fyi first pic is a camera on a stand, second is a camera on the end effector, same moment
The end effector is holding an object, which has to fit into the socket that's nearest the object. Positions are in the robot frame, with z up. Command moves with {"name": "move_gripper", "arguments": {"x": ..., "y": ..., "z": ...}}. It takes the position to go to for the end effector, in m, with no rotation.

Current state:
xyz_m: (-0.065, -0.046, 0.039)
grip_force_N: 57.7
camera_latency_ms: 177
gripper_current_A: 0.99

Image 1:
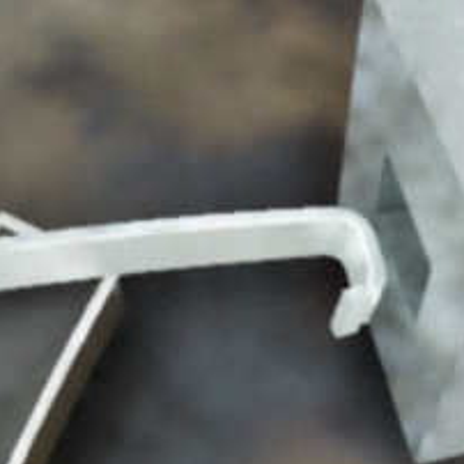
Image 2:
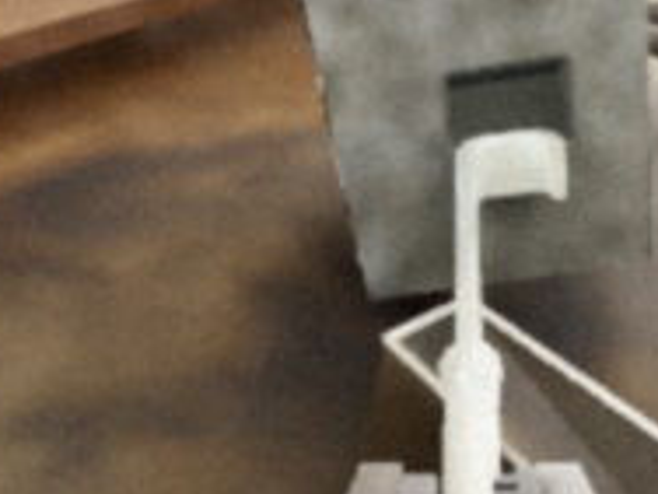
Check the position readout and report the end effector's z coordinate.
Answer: 0.039 m
